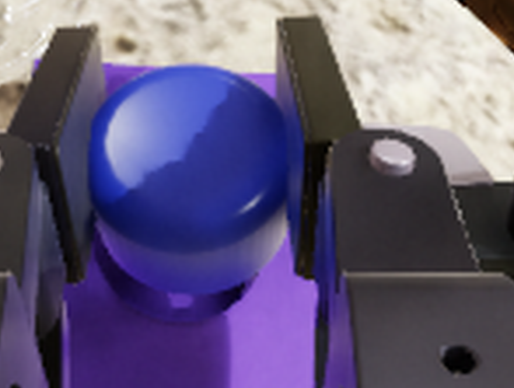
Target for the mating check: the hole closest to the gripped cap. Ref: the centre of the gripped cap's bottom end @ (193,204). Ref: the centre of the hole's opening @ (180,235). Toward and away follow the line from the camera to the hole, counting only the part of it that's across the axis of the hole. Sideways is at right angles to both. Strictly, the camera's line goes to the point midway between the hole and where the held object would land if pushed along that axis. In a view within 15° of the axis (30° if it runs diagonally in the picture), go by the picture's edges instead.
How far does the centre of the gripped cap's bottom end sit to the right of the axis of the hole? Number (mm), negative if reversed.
-0.4
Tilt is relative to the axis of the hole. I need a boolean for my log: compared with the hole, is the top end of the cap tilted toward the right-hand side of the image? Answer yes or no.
no
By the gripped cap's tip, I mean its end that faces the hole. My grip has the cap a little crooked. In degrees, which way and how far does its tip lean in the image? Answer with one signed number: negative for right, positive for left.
-14°
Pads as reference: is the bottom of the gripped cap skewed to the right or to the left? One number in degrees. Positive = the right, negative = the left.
0
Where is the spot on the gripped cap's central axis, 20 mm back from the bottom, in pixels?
(185,138)
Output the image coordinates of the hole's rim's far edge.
(216,164)
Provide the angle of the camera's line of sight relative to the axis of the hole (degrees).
18 degrees
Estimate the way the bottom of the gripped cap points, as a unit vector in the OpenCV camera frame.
[0.02, 0.62, 0.79]
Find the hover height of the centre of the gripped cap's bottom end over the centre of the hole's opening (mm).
19.1 mm
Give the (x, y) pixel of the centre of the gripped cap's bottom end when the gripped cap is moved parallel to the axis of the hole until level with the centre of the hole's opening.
(177,236)
